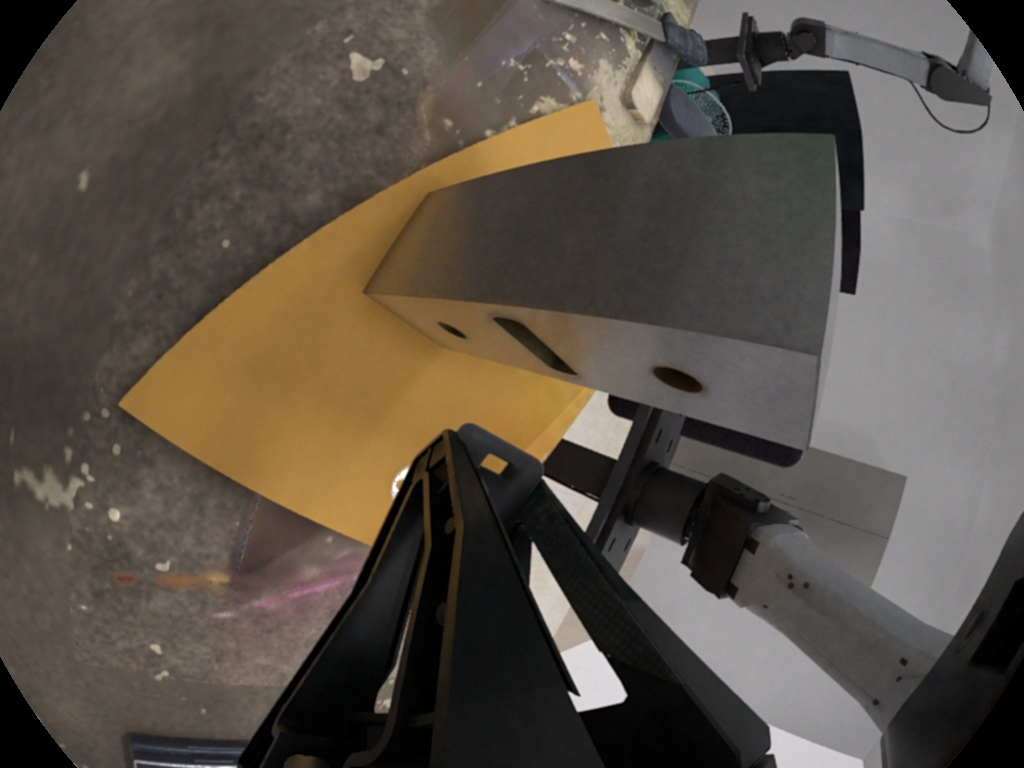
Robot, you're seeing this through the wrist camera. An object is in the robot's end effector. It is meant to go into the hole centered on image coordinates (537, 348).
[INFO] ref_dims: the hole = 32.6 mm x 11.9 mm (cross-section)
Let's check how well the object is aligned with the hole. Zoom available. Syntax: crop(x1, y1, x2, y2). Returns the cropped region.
crop(420, 270, 720, 570)
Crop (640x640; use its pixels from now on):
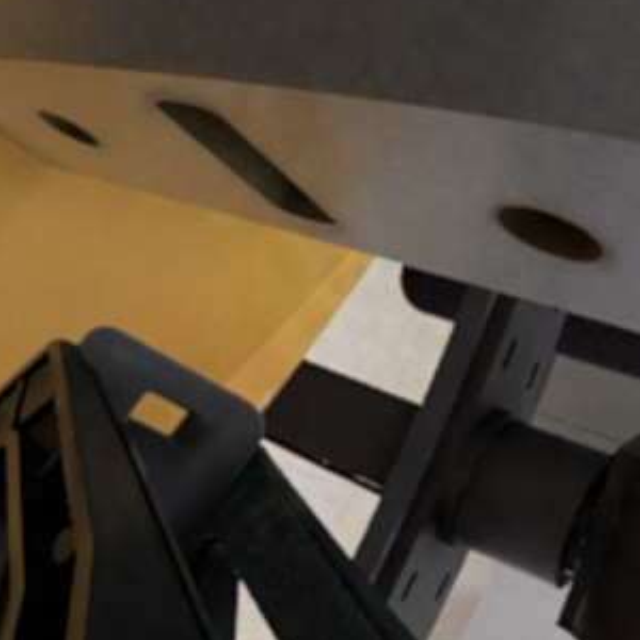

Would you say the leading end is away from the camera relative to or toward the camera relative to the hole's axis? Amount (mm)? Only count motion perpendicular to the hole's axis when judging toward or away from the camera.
toward, 17.8 mm

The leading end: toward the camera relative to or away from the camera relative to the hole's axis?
toward

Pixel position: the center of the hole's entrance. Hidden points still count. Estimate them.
[251, 166]

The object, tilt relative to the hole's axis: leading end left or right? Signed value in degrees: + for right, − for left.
10

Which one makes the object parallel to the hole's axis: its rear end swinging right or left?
right

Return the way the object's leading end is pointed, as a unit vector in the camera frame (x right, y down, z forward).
[0.59, -0.80, -0.09]

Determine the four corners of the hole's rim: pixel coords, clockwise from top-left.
[144, 96], [210, 106], [344, 229], [282, 213]

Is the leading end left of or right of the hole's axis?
right

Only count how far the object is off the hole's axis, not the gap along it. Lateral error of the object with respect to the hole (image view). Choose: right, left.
Right

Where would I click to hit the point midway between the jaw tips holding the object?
[132, 433]

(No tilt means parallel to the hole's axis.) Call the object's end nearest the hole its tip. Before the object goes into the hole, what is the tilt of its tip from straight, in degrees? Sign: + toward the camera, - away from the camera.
+14°

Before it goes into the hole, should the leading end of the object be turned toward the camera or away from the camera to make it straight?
away

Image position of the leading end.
[192, 370]

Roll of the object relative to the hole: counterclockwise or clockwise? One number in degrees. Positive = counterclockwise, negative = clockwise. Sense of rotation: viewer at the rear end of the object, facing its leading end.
14

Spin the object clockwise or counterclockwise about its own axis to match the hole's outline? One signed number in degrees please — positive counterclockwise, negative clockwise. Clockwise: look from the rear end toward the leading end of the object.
-14

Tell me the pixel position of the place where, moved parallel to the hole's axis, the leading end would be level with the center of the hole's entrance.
[302, 146]

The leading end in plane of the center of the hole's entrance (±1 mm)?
no
